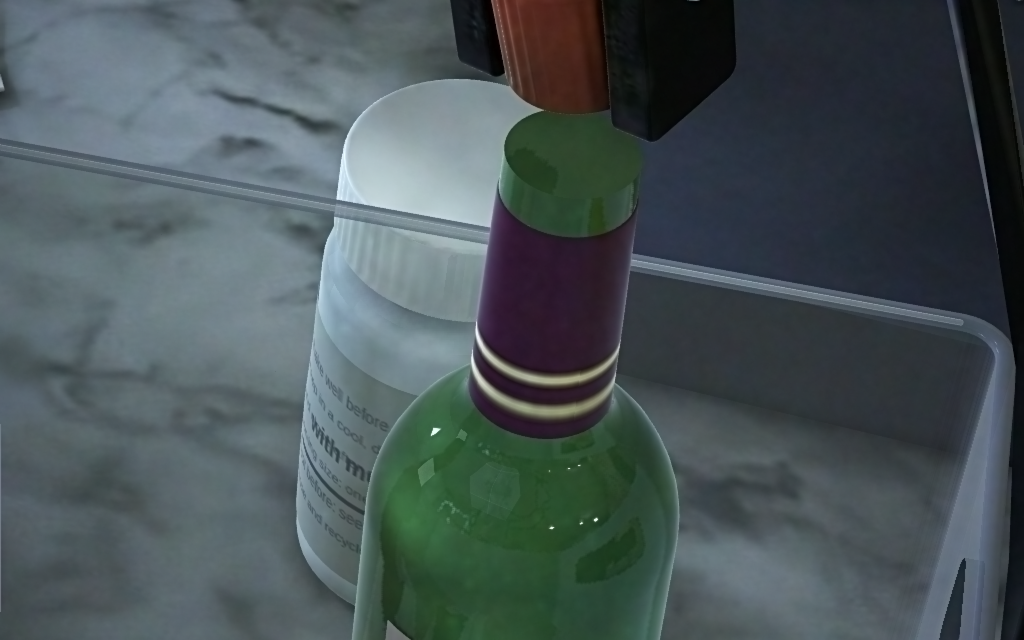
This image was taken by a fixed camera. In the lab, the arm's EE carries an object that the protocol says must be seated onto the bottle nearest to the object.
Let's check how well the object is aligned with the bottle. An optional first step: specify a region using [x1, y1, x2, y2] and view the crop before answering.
[390, 0, 790, 400]
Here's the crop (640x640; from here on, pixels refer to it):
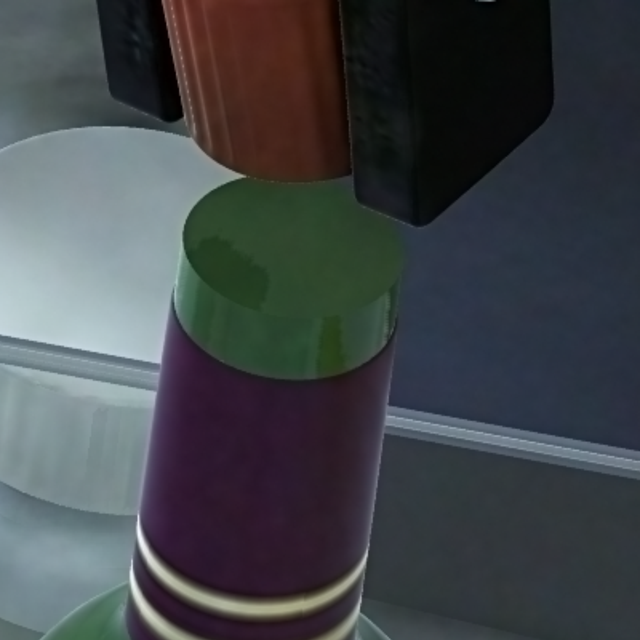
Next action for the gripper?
Tilt the object's back end 13.4 deg right and 3.4 deg farther from the camera, pivoting on its leading end. Shift the object 2 mm farther from the camera. Then slide it straight on.
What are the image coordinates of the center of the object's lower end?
[315, 95]
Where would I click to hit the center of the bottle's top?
[293, 244]
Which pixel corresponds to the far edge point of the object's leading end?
[326, 7]
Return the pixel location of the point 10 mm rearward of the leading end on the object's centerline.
[301, 10]
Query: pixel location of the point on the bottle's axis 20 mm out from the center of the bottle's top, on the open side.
[317, 75]
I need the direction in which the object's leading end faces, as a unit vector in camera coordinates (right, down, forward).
[0.14, 0.70, 0.70]
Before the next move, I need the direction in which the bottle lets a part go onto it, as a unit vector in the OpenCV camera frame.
[-0.10, 0.73, 0.68]
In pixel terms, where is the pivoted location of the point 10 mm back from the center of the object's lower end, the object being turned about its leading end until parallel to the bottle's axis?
[328, 8]
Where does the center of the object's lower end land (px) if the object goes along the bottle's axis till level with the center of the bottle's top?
[292, 258]
